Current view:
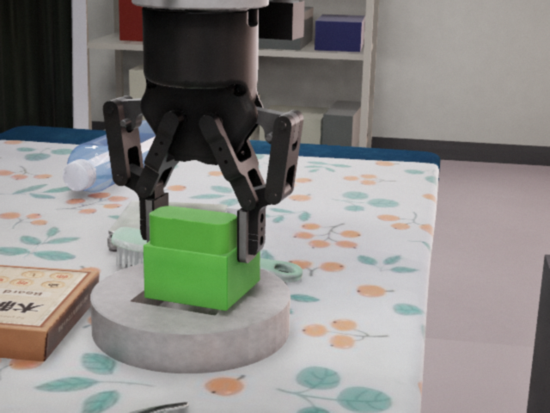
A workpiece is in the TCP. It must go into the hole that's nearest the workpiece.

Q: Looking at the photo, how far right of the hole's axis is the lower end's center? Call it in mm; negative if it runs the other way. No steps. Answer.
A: +9
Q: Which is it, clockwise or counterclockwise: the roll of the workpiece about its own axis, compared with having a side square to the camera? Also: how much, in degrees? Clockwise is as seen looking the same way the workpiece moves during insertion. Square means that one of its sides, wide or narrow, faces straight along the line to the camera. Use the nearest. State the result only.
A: 25° clockwise
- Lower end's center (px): (203, 289)
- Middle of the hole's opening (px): (191, 291)
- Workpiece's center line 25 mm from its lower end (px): (203, 255)
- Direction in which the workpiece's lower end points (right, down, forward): [-0.02, 0.96, 0.27]
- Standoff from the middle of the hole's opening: 3 mm
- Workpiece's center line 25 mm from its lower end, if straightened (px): (203, 255)
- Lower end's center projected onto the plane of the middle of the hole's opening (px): (203, 293)
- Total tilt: 1°
